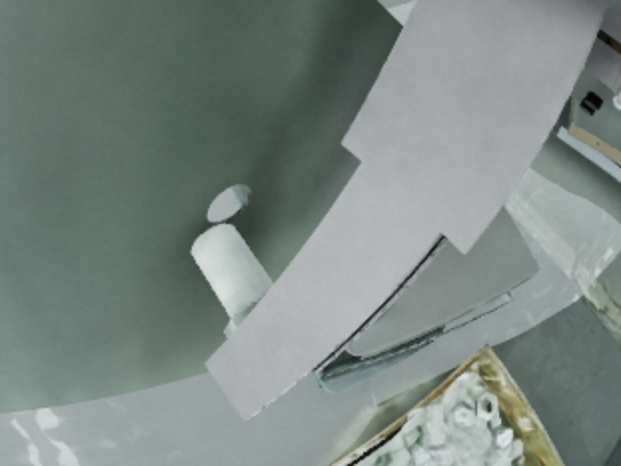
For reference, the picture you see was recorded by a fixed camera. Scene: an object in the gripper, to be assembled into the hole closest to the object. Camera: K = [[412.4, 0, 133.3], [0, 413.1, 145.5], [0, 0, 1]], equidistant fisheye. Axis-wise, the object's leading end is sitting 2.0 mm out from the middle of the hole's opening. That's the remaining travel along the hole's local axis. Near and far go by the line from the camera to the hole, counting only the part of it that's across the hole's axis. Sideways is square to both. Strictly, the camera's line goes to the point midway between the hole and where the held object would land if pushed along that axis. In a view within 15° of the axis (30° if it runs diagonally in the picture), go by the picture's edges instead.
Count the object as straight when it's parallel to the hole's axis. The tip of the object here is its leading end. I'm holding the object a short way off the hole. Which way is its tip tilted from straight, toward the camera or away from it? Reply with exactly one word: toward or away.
toward
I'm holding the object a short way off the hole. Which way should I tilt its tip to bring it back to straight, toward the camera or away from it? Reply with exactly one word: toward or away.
away
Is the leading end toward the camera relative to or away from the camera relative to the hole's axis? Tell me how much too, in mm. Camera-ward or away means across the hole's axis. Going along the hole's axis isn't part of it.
away, 3 mm
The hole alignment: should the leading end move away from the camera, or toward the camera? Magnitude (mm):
toward, 3 mm
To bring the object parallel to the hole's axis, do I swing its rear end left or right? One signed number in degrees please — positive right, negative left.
3
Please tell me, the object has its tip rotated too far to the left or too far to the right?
Too far to the right.
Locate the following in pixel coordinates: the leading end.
(211, 238)
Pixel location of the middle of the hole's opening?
(229, 205)
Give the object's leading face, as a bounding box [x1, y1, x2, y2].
[189, 221, 232, 253]
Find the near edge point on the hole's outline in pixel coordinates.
(220, 192)
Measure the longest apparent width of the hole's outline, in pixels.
53 px
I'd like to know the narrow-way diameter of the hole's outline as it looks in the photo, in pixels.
28 px
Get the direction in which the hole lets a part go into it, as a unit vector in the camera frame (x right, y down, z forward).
[-0.39, -0.55, 0.74]
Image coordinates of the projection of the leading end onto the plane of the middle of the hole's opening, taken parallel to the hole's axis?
(207, 232)
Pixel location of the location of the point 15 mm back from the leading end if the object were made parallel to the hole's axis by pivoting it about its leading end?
(248, 288)
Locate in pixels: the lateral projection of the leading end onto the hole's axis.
(234, 210)
